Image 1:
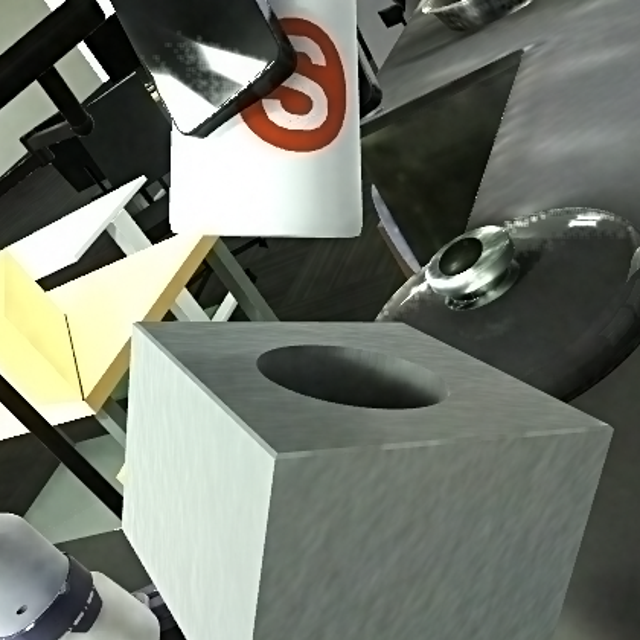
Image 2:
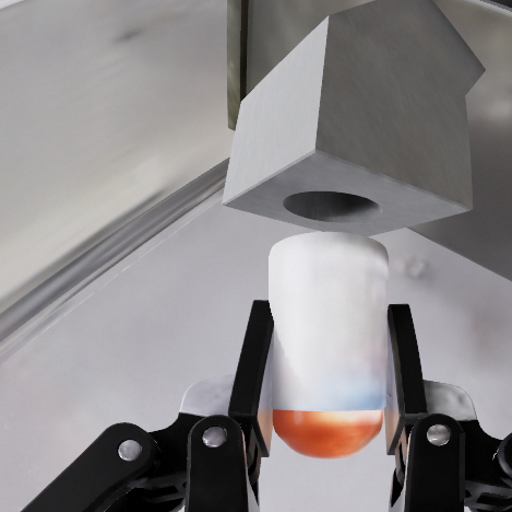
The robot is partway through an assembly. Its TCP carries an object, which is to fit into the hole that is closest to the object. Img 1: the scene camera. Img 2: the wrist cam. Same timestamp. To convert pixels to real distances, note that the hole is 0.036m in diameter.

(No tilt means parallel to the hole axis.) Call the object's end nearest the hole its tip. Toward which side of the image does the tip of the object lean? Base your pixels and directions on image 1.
Right
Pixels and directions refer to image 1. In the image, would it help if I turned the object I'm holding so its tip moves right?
No
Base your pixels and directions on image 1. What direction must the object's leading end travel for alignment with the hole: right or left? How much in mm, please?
right, 19.3 mm
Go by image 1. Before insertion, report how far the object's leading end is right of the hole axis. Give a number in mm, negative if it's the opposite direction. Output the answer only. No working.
-19.3
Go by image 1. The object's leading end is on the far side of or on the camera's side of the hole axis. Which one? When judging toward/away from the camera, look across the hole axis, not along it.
far side
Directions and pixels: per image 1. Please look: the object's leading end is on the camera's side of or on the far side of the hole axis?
far side
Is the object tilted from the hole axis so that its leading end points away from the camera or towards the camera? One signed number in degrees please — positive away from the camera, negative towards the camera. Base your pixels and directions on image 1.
-8
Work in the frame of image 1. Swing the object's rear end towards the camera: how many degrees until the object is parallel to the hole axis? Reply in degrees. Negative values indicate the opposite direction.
8
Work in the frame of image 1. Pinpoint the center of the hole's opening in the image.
(353, 373)
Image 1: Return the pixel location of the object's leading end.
(266, 235)
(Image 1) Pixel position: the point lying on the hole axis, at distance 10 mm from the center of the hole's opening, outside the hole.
(361, 321)
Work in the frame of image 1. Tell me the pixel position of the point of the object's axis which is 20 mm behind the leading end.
(266, 121)
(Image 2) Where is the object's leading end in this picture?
(328, 254)
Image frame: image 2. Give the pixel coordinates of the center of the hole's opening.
(332, 208)
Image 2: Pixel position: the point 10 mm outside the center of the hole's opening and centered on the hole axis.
(329, 235)
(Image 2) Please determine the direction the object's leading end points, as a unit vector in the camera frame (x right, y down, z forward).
[0.01, -0.85, 0.53]
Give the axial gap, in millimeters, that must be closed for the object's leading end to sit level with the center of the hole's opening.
21.2 mm
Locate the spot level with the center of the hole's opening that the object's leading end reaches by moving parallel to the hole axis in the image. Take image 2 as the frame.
(334, 187)
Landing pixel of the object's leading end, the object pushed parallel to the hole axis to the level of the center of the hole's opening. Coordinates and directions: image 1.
(254, 345)
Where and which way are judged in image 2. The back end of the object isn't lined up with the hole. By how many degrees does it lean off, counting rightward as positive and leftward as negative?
+4°
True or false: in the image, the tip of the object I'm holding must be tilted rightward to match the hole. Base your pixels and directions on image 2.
True
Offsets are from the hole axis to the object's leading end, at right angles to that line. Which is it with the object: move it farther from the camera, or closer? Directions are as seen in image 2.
Move it farther from the camera, 21.6 mm.
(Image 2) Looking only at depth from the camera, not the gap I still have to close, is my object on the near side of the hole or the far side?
It's on the near side.
